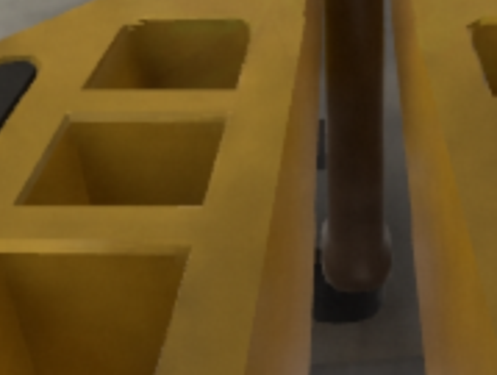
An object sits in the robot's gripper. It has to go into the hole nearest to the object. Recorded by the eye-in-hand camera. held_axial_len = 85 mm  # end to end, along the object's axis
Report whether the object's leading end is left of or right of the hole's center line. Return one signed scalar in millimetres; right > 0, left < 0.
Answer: +1.8
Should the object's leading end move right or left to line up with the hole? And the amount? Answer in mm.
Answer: Left, 1.8 mm
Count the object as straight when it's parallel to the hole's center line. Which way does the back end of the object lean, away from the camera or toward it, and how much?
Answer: Toward the camera, 6 degrees.
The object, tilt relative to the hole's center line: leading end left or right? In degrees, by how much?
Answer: Left, 1°
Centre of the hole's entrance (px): [341, 281]
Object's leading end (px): [356, 264]
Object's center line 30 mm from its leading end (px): [354, 36]
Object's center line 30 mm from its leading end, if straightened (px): [349, 19]
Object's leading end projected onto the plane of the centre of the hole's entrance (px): [356, 279]
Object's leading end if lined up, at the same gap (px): [340, 266]
